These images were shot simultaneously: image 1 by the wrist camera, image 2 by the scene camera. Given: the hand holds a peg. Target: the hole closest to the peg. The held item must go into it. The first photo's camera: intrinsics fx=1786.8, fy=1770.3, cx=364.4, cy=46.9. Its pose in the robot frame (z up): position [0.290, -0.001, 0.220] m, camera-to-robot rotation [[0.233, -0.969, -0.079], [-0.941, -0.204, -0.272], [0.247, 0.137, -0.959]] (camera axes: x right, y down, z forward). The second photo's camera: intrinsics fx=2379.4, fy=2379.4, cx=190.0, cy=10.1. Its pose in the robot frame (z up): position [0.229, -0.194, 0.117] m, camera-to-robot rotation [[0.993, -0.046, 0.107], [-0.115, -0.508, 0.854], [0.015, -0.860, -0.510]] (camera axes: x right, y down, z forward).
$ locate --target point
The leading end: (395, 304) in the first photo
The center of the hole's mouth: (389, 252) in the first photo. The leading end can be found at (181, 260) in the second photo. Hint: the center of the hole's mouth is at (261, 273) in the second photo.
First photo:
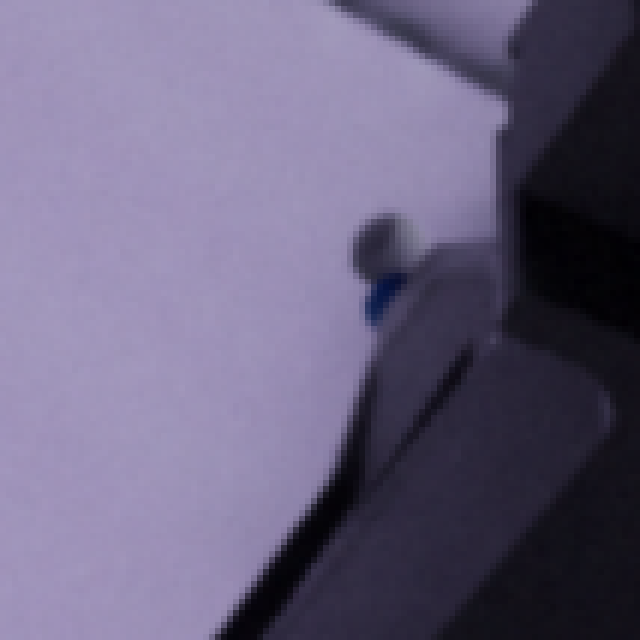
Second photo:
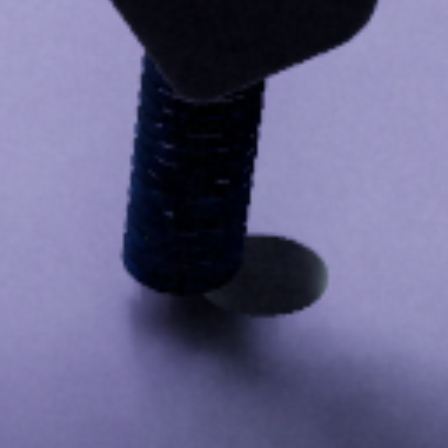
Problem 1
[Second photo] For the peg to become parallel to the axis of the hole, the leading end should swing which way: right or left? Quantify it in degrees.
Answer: right, 5°
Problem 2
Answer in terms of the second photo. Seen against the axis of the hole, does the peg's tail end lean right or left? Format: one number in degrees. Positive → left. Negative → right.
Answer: -5
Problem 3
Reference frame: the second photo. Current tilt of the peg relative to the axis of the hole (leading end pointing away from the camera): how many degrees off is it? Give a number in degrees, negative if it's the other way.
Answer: 1
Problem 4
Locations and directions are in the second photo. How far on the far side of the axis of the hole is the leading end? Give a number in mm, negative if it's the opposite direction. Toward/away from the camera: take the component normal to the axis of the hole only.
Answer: -2
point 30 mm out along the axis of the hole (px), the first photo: (465, 323)
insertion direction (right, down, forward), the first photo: [-0.25, -0.14, 0.96]
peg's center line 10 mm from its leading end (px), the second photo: (196, 137)
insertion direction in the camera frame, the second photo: [-0.02, 0.86, 0.51]
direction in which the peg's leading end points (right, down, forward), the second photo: [-0.10, 0.84, 0.53]
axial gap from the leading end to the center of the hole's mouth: 2 mm
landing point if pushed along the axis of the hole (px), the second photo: (181, 291)
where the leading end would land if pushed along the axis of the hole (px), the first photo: (389, 298)
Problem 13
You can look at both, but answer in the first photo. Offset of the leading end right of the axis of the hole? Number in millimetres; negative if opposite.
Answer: 0
